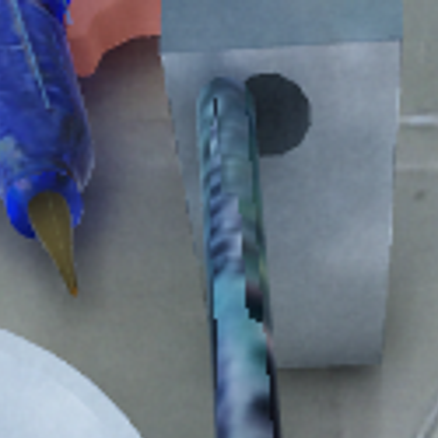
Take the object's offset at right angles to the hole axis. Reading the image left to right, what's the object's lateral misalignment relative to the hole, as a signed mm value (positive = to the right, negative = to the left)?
-7.6 mm

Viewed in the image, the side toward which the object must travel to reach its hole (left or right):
Right

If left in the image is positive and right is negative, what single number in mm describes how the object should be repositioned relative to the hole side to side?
-7.6 mm

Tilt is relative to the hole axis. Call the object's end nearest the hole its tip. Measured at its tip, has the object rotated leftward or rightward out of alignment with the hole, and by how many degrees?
Leftward, 4°

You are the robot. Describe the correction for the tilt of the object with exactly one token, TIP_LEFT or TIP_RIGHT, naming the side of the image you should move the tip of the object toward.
TIP_RIGHT

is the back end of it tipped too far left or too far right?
right

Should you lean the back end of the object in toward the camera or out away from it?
away

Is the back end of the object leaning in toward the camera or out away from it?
toward

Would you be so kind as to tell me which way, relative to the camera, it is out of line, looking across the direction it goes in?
Toward the camera

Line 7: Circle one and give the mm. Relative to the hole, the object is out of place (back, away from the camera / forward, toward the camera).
Forward, toward the camera, 1.9 mm

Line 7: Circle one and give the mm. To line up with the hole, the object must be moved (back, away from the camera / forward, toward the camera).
Back, away from the camera, 1.9 mm
